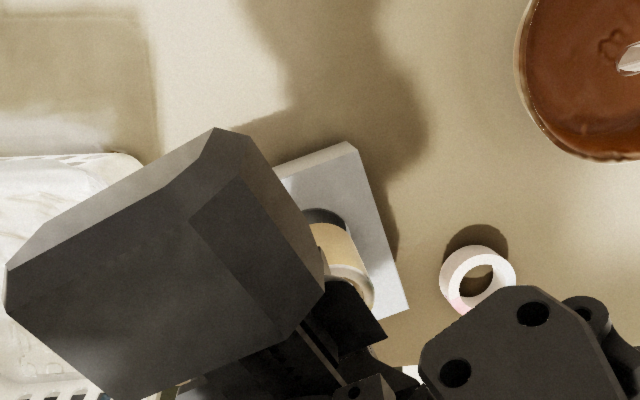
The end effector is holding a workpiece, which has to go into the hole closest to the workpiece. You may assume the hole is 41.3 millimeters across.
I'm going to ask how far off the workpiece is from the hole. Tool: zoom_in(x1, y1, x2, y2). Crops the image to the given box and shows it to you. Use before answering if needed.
zoom_in(240, 160, 410, 330)
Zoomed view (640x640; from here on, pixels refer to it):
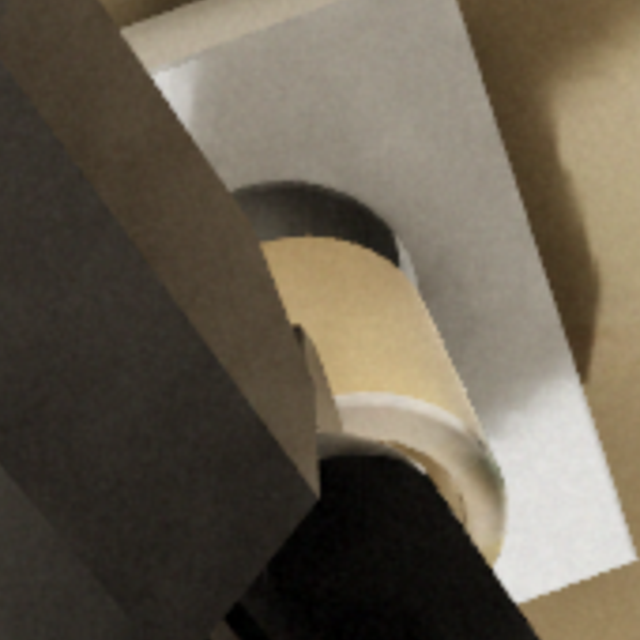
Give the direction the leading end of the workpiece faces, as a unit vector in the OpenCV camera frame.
[-0.17, -0.42, 0.89]
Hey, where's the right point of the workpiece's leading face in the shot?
[429, 320]
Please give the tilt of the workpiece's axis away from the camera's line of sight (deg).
34
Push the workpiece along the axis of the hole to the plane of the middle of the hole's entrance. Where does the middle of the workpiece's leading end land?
[287, 332]
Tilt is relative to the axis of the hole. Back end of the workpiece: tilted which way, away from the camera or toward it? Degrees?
Away from the camera, 11°
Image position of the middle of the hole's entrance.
[281, 315]
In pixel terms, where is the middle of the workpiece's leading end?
[295, 360]
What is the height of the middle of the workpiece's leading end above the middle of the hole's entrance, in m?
0.0111
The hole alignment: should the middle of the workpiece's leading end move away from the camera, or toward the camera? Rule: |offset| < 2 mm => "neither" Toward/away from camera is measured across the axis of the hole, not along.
Toward
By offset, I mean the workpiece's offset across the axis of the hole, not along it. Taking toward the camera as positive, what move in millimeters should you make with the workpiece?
2.9 mm
